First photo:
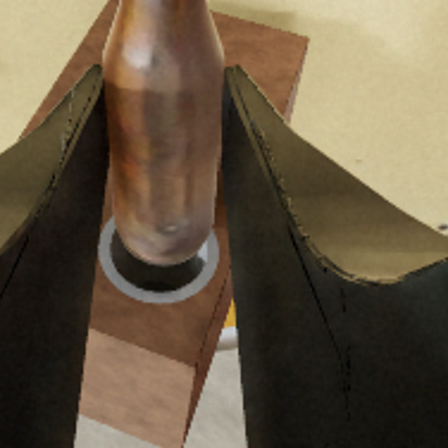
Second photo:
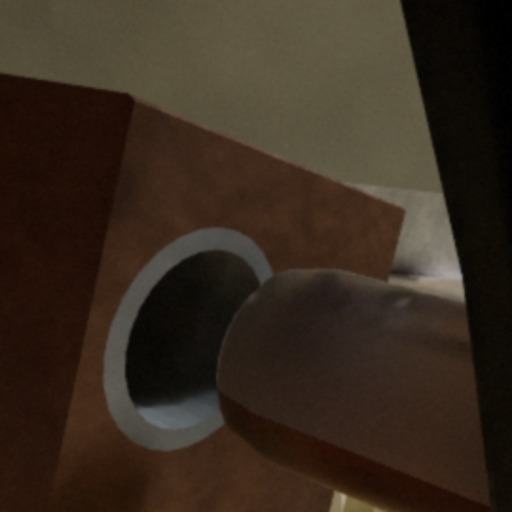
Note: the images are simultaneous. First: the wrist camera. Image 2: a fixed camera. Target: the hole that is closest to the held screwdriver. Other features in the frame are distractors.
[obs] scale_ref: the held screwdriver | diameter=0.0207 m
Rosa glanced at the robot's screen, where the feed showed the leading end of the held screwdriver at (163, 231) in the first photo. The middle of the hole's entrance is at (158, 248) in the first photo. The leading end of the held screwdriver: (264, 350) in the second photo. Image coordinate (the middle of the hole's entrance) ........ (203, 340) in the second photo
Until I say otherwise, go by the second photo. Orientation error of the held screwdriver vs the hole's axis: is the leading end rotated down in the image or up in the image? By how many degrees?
Down, 1 degree
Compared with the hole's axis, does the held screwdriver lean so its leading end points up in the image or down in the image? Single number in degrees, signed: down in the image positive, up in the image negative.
1
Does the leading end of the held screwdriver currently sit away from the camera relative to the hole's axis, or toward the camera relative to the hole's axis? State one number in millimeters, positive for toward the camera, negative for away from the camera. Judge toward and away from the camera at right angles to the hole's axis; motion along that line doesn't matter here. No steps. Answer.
1.7
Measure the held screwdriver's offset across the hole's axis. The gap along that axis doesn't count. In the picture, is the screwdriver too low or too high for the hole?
It's too high in the picture.
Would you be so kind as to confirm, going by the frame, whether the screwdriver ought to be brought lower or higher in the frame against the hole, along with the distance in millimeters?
Lower, 1.4 mm
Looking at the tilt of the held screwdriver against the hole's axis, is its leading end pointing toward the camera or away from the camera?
Toward
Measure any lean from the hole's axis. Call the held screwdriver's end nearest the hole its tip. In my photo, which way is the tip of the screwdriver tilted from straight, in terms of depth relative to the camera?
Toward the camera
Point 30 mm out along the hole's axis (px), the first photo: (166, 162)
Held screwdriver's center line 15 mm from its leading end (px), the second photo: (389, 393)
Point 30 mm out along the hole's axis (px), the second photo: (435, 430)
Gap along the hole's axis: 9.7 mm
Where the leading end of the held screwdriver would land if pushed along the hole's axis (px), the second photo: (198, 325)
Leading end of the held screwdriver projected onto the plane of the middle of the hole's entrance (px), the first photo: (161, 256)
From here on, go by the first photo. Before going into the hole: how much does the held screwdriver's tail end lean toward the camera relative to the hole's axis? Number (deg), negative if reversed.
0
